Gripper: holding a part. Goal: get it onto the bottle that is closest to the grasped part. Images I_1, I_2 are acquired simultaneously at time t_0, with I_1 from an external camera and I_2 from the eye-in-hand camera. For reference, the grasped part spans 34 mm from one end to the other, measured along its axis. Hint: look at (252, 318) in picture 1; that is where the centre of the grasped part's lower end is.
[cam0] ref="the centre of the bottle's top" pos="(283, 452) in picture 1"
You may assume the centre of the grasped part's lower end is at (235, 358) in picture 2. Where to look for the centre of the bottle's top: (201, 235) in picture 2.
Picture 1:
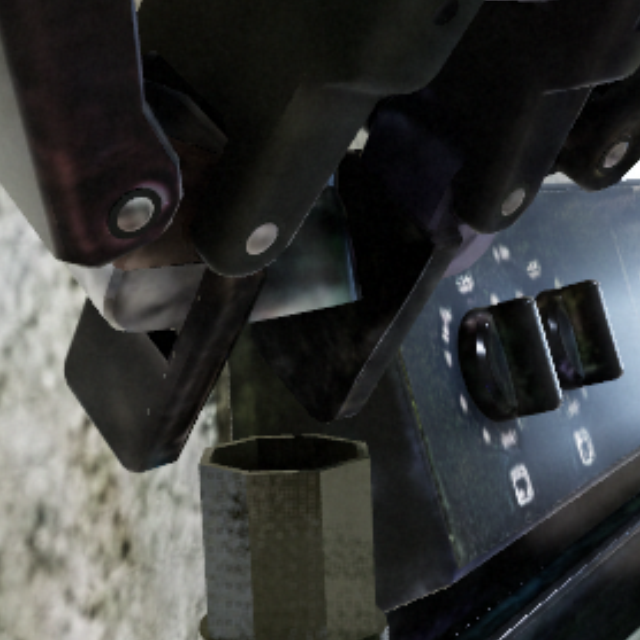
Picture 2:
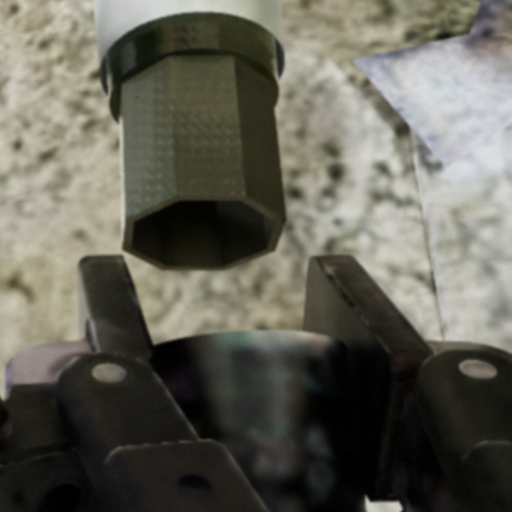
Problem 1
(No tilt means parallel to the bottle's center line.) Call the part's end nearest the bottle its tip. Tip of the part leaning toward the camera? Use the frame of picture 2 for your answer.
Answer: Yes
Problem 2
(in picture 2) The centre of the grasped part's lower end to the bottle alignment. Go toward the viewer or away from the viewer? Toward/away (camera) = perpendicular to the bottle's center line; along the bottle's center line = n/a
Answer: toward
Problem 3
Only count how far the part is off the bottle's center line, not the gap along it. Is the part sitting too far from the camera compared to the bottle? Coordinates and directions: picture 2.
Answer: Yes
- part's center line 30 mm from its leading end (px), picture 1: (212, 106)
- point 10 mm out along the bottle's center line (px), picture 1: (280, 384)
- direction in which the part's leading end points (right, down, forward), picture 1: [0.19, 0.98, 0.05]
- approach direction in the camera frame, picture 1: [0.06, 0.99, 0.13]
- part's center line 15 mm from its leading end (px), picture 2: (246, 462)
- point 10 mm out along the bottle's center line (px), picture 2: (205, 294)
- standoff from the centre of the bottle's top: 19.9 mm
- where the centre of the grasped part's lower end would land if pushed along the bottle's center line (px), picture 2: (226, 238)
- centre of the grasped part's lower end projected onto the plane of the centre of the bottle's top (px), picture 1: (259, 457)
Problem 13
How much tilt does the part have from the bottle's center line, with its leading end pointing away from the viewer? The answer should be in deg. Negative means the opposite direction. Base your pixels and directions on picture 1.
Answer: -4.3
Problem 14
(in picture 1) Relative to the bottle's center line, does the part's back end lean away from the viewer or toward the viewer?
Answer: away
